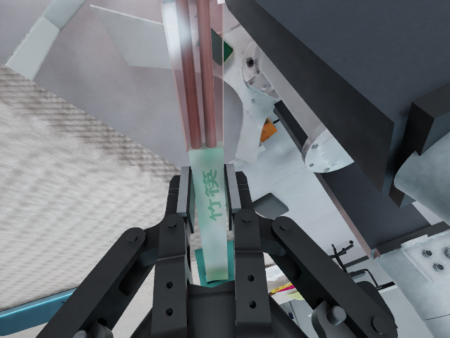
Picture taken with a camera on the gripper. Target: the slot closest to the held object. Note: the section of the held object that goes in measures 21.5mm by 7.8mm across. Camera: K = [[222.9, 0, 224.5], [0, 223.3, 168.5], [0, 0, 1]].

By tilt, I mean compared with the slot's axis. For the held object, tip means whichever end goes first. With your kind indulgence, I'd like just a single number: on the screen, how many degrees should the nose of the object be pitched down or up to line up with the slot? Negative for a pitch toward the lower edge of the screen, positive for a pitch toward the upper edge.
+13°

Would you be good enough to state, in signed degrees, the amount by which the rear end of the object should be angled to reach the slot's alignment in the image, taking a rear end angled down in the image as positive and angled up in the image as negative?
+13°

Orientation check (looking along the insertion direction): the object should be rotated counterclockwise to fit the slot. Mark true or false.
True

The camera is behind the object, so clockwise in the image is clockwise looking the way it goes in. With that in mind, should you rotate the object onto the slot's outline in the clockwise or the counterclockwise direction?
Rotate it in the counterclockwise direction.
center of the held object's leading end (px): (217, 276)
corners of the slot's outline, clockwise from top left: (205, 275), (225, 269), (227, 278), (206, 284)
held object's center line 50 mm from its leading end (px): (214, 248)
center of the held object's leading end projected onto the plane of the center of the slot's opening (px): (217, 277)
